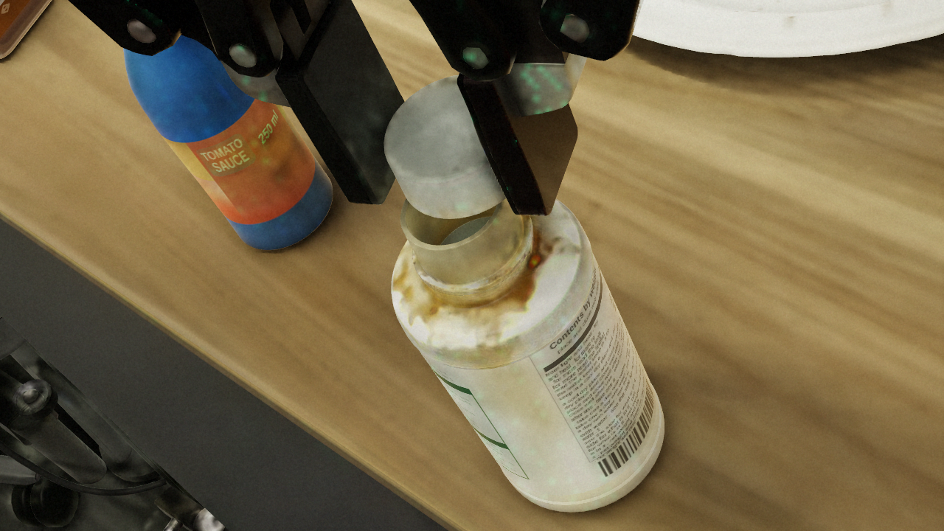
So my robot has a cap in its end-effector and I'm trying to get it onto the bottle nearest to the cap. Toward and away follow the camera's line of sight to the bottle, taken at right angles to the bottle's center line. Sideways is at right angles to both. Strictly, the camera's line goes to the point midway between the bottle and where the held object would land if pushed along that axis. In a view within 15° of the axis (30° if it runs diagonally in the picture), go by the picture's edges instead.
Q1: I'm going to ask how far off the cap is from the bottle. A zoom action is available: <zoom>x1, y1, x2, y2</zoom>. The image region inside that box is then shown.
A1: <zoom>310, 0, 610, 300</zoom>
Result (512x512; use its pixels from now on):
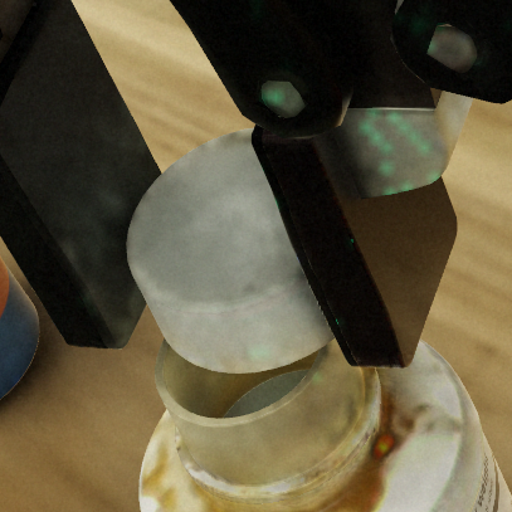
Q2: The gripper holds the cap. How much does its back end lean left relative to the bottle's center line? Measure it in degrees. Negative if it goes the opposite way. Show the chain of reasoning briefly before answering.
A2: Leading end at (269, 279)
10 mm back along its center line: (239, 221)
If it were straight, that would be at (239, 221)
The difference has a component of 0.2 px left
At about 9.17 px/mm, that's 0.2 / 9.17 = 0.0 mm
Its back end leans asin(0.0 / 10) = 0° that way
Answer: 0
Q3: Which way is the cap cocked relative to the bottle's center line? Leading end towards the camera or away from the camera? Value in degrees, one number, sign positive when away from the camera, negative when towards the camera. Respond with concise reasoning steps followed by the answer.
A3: If it were straight, the cap would be seen about 45° from end-on
It's seen about 46° from end-on
Its back end leans 46 - 45 = 1° away from the camera, so its leading end points towards the camera
Answer: -1
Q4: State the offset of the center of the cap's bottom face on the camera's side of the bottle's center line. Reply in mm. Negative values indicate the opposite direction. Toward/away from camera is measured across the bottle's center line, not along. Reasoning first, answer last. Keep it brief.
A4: Leading end at (269, 279), bottle at (241, 349)
Gap along the axis ≈ 5.0 mm
Pushed straight on, it lands at (284, 307)
Its miss has a component of 16.9 px away from the camera
Scale that way ≈ 6.31 px/mm
Offset = 16.9 / 6.31 = 2.7 mm
Answer: -2.7
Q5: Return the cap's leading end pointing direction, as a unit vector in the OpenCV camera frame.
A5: [0.33, 0.58, 0.75]
